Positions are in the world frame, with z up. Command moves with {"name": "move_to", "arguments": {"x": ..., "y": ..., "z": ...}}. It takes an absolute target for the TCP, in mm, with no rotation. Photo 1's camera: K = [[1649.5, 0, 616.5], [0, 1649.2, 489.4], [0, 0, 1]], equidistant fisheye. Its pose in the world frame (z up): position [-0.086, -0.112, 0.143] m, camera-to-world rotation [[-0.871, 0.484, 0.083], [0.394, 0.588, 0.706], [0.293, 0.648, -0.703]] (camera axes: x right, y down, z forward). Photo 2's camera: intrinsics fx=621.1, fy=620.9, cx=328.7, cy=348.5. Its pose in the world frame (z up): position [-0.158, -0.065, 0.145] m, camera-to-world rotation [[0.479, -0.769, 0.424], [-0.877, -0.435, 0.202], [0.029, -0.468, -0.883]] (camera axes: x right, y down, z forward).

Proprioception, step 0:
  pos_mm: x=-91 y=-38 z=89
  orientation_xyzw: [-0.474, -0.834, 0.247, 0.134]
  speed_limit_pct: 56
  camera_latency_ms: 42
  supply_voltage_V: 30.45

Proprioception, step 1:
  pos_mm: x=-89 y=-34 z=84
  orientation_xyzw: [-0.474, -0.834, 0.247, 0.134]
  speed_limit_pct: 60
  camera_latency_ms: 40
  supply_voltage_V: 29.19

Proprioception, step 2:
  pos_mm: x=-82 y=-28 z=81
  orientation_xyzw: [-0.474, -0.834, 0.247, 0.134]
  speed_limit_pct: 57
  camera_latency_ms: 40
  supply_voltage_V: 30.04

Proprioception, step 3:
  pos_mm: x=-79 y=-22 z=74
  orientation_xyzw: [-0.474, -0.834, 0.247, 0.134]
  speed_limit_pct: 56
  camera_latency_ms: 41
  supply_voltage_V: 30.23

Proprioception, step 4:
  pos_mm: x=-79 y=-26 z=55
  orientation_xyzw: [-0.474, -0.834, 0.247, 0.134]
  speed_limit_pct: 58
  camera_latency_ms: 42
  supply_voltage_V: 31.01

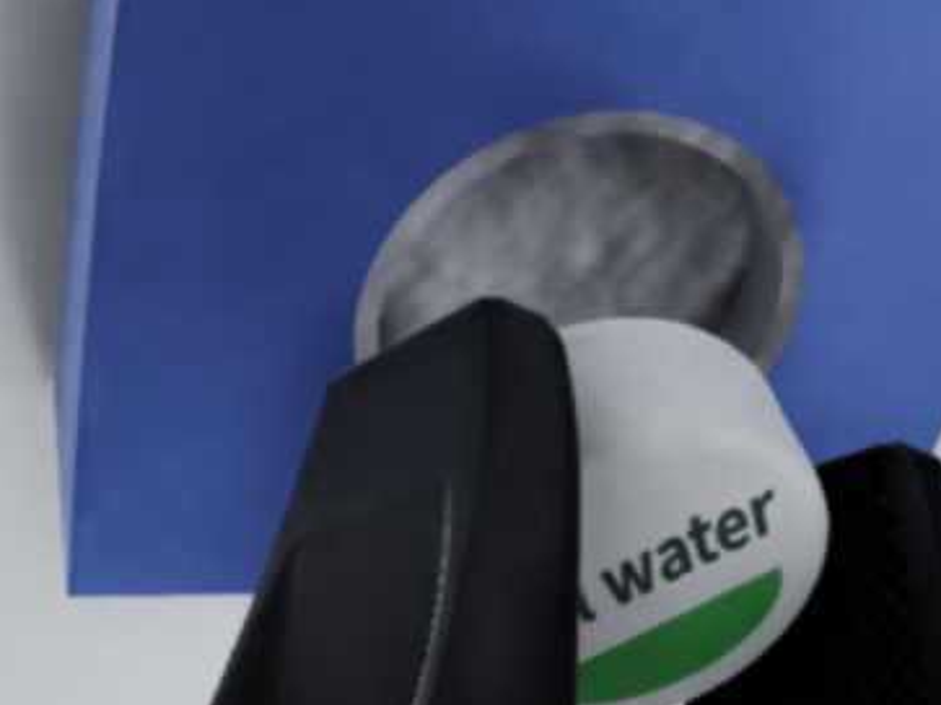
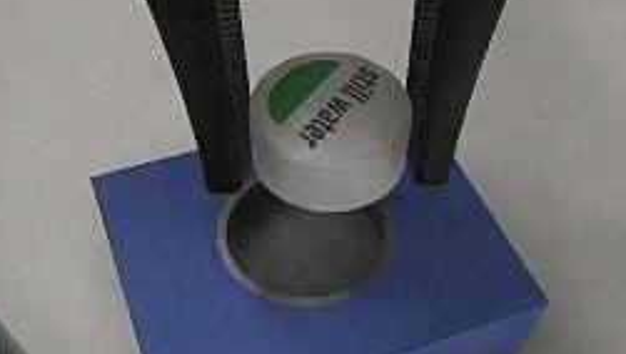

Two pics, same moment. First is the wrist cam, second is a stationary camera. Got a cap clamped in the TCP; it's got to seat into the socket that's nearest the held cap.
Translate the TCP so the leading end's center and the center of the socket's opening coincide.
{"name": "move_to", "arguments": {"x": -84, "y": -24, "z": 34}}
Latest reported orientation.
[-0.474, -0.834, 0.247, 0.134]
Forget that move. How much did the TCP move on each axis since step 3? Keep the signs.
x=0 y=-4 z=-19
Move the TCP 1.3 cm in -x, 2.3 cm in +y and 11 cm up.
{"name": "move_to", "arguments": {"x": -92, "y": -3, "z": 165}}
